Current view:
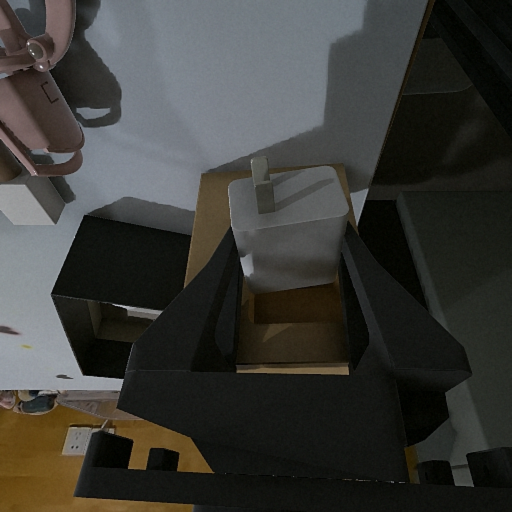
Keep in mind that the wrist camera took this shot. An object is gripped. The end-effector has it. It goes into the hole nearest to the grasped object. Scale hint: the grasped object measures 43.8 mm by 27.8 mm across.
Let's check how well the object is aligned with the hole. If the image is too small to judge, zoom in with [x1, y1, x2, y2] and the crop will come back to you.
[140, 90, 410, 360]
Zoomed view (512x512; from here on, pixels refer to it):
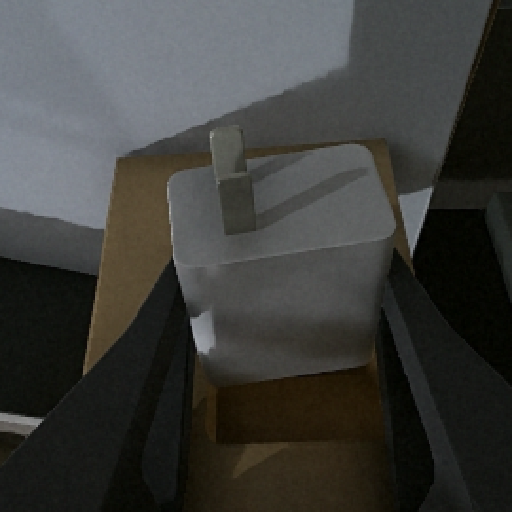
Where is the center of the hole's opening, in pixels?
(299,384)
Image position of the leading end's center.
(282,332)
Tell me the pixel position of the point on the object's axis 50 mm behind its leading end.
(276,199)
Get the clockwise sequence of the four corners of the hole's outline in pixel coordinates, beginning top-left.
(207,337), (385,328), (403,438), (205,444)
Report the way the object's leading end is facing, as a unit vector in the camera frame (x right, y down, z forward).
[0.10, 0.56, 0.82]
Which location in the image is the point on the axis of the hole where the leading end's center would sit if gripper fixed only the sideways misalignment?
(299,381)
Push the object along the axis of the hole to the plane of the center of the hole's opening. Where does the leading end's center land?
(282,335)
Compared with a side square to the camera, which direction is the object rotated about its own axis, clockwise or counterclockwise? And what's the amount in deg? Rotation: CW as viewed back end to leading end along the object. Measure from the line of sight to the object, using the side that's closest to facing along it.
counterclockwise, 7°
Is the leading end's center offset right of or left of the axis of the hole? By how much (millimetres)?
left, 4 mm
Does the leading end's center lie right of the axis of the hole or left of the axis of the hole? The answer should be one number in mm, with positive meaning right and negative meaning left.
-4
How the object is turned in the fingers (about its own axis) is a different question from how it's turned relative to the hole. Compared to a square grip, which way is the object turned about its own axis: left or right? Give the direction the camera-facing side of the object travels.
right
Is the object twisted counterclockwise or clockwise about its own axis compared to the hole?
counterclockwise
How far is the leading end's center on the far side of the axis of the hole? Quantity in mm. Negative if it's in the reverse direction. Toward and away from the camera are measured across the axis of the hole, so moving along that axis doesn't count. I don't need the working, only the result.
+15
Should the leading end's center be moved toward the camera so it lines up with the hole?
yes
